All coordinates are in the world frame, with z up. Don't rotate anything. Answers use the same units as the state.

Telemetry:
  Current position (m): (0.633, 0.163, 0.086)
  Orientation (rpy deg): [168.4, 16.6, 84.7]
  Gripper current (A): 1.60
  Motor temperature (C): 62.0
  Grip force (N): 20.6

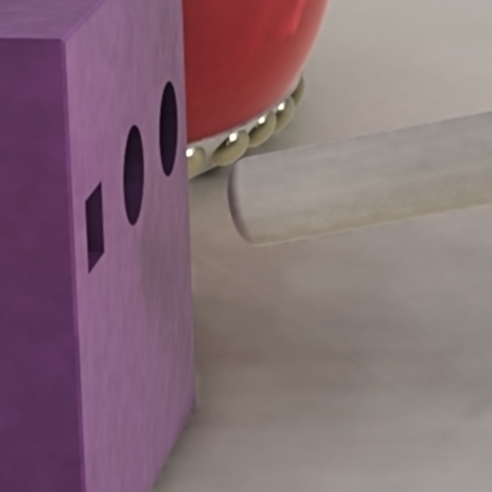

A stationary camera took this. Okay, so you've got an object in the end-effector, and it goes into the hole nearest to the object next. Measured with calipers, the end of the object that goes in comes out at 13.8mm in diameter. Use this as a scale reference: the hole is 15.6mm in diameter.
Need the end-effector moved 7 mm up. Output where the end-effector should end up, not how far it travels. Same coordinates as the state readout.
(0.633, 0.163, 0.093)
